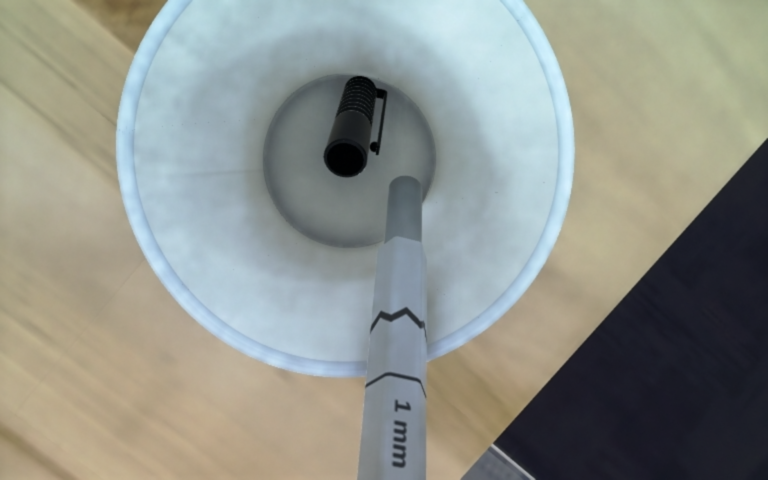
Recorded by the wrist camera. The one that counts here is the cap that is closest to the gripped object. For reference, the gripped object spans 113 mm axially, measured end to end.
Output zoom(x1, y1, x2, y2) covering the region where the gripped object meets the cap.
zoom(240, 90, 510, 360)
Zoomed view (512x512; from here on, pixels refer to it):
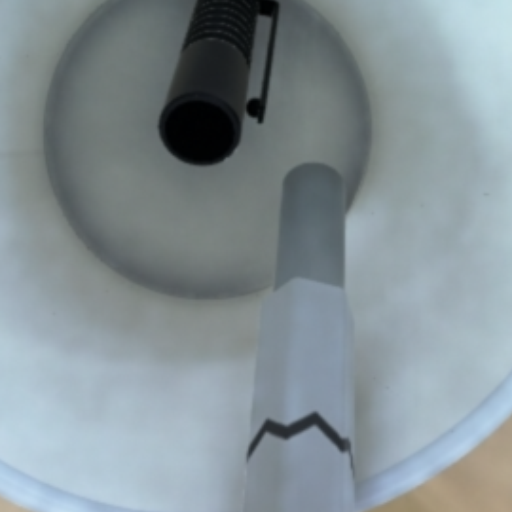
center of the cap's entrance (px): [199, 131]
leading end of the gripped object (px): [313, 189]
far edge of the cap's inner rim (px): [196, 161]
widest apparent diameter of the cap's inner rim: 70 px
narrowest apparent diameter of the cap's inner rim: 59 px
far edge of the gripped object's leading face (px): [308, 215]
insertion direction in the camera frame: [0.06, -0.62, 0.78]
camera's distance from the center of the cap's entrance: 16.7 cm
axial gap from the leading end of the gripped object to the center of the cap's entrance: 11.8 mm
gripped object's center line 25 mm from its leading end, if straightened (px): [306, 301]
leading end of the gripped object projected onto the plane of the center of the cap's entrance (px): [316, 145]
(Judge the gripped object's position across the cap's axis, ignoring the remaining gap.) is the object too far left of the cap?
no
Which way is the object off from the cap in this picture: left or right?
right
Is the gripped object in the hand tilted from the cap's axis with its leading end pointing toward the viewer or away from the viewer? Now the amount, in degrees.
1 deg toward
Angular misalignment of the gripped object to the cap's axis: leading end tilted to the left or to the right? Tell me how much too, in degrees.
1 deg left
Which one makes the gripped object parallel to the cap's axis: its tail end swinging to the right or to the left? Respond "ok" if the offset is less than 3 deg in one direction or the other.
ok
